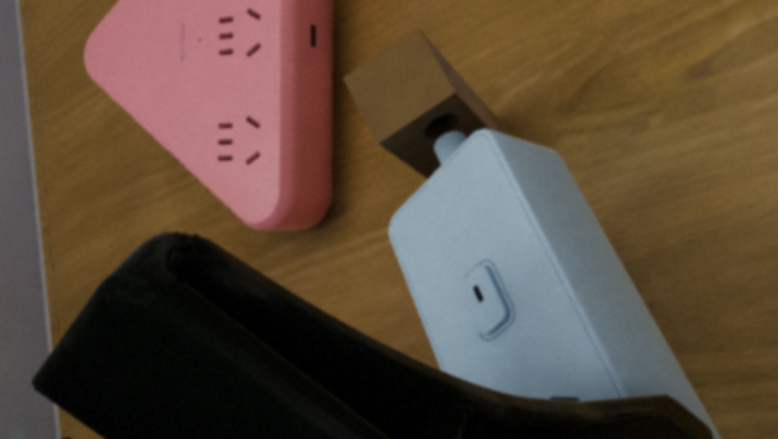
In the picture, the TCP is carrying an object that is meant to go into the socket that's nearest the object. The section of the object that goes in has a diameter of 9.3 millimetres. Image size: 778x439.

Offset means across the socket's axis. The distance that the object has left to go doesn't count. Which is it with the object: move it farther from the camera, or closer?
Move it closer to the camera, 4.4 mm.
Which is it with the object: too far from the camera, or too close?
Too far from the camera, 4.4 mm.
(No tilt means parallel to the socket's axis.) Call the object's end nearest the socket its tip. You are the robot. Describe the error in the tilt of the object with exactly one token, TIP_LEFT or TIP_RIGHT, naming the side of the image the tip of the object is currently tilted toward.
TIP_RIGHT
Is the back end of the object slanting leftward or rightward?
It slants leftward.
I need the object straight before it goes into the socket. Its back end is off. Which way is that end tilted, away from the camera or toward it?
Toward the camera.
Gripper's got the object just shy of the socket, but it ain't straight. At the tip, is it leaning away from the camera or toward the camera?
Away
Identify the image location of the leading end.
[449, 141]
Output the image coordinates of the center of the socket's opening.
[441, 125]
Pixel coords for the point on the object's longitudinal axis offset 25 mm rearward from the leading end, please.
[483, 213]
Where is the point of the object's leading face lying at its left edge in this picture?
[433, 149]
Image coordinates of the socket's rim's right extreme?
[458, 116]
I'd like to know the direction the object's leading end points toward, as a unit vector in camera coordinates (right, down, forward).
[-0.35, -0.77, 0.53]
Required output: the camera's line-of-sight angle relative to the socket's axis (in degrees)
63.0
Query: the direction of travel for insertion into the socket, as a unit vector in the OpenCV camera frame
[-0.44, -0.81, 0.39]
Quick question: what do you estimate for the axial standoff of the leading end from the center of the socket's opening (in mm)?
3.0
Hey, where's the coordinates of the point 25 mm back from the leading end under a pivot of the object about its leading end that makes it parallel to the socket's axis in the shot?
[491, 217]
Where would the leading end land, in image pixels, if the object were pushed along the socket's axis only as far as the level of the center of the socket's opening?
[444, 132]
